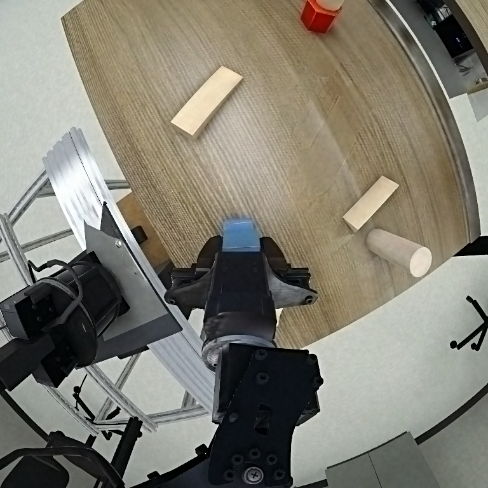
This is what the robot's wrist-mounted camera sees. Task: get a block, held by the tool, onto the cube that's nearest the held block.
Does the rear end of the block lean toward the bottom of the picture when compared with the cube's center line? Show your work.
Leading end at (241, 243)
10 mm back along its center line: (241, 249)
If it were straight, that would be at (241, 246)
The difference has a component of 3.3 px toward the bottom of the picture
At about 1.13 px/mm, that's 3.3 / 1.13 = 2.9 mm
Its rear end leans asin(2.9 / 10) = 17° that way, so its leading end points toward the top of the picture
Answer: Yes
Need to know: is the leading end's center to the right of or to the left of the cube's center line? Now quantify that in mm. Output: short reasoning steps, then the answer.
Leading end at (241, 243), cube at (239, 237)
Gap along the axis ≈ 22.3 mm
Pushed straight on, it lands at (241, 238)
Its miss has a component of 2.8 px to the right
Scale that way ≈ 1.02 px/mm
Offset = 2.8 / 1.02 = 2.7 mm
Answer: Right, 2.7 mm
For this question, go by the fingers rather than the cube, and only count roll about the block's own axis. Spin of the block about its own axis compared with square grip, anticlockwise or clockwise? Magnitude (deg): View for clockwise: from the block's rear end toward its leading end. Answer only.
Anticlockwise, 3°
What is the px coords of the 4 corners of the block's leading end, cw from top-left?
(223, 229), (258, 228), (258, 256), (226, 257)
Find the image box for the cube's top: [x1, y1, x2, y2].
[222, 220, 255, 253]
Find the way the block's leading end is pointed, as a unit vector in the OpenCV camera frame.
[-0.01, -0.51, 0.86]
